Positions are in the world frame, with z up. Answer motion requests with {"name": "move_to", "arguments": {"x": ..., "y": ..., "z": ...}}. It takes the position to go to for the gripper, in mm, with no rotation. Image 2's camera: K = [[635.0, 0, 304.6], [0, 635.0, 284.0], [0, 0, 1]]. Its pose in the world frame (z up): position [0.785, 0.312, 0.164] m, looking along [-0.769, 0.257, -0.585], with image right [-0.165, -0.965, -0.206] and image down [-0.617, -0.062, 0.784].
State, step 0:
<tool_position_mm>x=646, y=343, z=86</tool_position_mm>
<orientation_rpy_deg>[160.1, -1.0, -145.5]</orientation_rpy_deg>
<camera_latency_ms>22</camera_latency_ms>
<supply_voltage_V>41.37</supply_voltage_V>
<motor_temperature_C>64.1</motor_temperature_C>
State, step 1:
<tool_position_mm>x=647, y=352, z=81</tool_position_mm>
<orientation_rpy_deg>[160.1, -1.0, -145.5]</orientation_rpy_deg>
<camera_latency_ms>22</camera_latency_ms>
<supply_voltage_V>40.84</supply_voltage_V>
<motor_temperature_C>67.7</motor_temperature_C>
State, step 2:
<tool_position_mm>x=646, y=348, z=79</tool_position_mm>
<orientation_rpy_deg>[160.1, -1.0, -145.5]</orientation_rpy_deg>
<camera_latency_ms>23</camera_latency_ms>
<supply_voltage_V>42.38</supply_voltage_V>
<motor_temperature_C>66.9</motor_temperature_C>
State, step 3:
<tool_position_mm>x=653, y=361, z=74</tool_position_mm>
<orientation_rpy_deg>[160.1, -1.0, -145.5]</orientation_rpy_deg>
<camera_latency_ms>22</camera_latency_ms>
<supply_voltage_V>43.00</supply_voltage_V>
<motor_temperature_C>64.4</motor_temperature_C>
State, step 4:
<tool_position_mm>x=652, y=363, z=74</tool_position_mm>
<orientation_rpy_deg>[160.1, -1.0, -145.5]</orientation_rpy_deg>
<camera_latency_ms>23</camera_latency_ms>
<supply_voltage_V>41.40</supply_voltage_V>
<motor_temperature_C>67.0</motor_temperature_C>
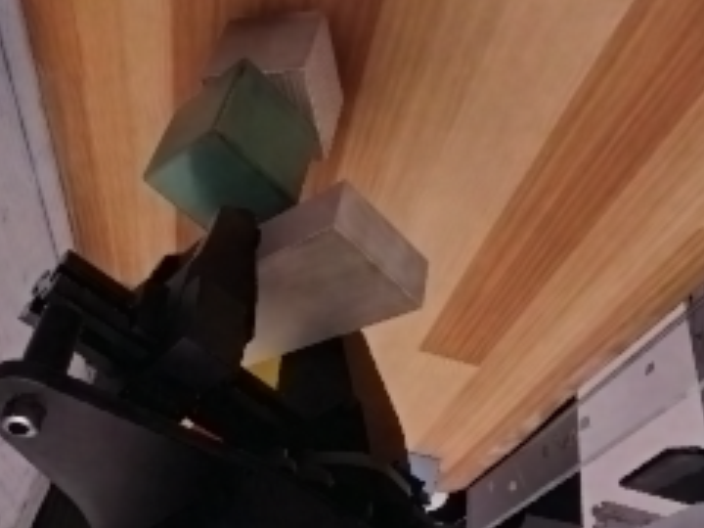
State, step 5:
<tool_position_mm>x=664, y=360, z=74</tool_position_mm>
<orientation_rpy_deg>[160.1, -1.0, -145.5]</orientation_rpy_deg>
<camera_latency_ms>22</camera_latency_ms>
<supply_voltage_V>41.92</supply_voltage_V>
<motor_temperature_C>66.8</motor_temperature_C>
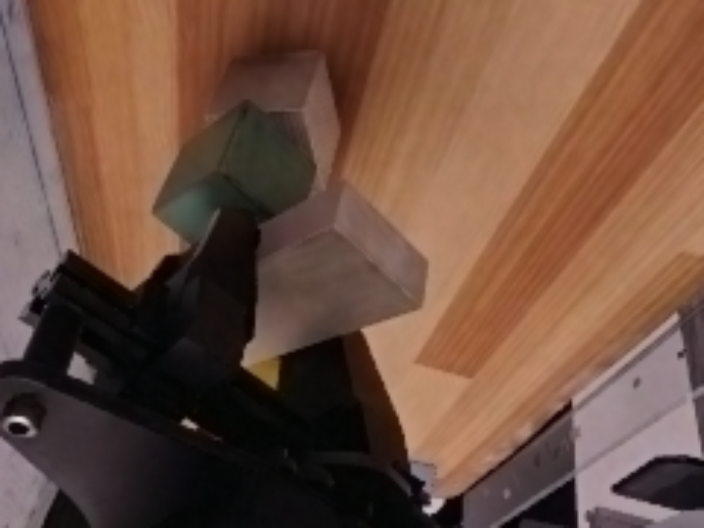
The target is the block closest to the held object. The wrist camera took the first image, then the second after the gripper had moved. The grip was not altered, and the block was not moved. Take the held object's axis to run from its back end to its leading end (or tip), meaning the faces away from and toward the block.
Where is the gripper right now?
x=664, y=360, z=74
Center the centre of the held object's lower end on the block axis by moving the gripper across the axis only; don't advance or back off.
{"name": "move_to", "arguments": {"x": 673, "y": 370, "z": 74}}
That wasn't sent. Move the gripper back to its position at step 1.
{"name": "move_to", "arguments": {"x": 647, "y": 352, "z": 81}}
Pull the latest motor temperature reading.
66.8 C
